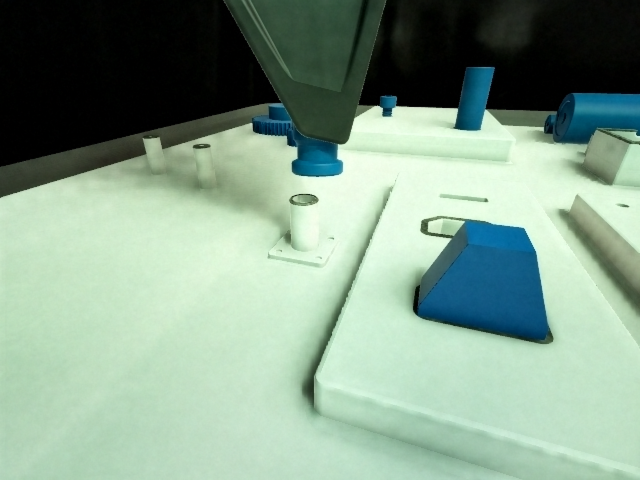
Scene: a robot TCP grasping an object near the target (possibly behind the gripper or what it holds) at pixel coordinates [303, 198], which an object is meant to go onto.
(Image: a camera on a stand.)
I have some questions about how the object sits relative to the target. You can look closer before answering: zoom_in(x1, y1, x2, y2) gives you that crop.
zoom_in(260, 130, 370, 240)
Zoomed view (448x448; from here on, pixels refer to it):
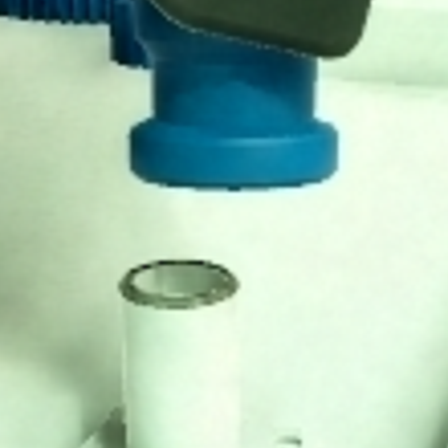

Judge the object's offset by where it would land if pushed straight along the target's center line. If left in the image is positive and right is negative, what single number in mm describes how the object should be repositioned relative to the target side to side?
+3.9 mm

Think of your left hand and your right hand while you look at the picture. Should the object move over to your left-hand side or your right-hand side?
It should move over to the left-hand side.

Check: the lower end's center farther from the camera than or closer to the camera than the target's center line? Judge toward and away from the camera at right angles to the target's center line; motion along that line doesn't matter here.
farther

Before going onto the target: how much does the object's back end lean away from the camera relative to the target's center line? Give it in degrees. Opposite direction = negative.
7.6
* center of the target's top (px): (178, 278)
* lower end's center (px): (233, 175)
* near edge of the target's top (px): (177, 301)
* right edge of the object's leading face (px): (339, 176)
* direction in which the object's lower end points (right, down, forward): [-0.01, 0.94, 0.35]

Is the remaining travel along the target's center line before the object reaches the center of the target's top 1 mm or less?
no
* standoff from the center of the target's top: 6.6 mm
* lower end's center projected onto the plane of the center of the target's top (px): (233, 267)
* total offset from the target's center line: 4.5 mm
